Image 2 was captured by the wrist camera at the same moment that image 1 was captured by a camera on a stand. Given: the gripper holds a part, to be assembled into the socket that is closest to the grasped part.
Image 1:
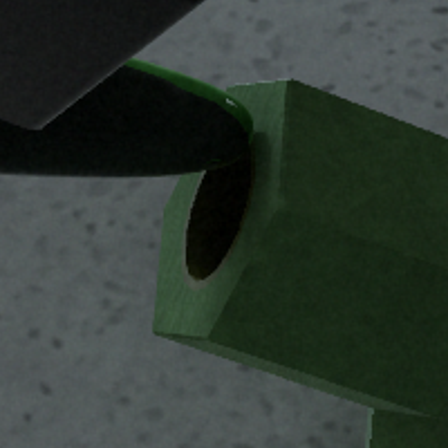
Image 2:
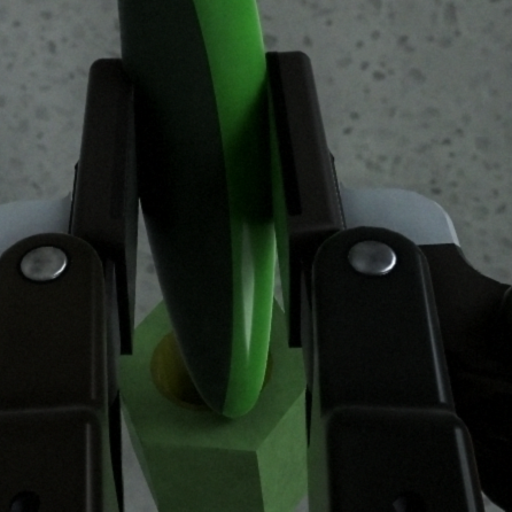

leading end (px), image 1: (253, 134)
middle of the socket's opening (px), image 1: (218, 208)
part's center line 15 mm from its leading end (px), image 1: (133, 117)
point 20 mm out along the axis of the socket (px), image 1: (72, 156)
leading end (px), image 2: (234, 411)
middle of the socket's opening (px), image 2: (210, 363)
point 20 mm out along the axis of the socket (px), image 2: (198, 292)
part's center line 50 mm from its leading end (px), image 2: (198, 144)
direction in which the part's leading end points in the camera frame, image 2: [0.15, 0.88, 0.45]
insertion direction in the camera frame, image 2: [0.15, 0.71, 0.68]
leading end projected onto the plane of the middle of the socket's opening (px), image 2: (234, 412)
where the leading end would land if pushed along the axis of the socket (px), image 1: (257, 135)
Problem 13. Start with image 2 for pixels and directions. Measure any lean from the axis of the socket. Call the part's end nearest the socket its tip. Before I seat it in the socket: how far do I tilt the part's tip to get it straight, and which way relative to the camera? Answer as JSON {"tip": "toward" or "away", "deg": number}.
{"tip": "away", "deg": 16.5}
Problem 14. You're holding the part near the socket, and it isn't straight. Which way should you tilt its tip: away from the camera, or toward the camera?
away
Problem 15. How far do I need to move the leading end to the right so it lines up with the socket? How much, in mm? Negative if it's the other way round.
-2.7
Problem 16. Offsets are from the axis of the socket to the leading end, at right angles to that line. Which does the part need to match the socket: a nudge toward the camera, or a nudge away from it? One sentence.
It needs a nudge away from the camera.
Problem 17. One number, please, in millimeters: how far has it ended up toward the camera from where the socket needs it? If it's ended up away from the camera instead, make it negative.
+10.6 mm
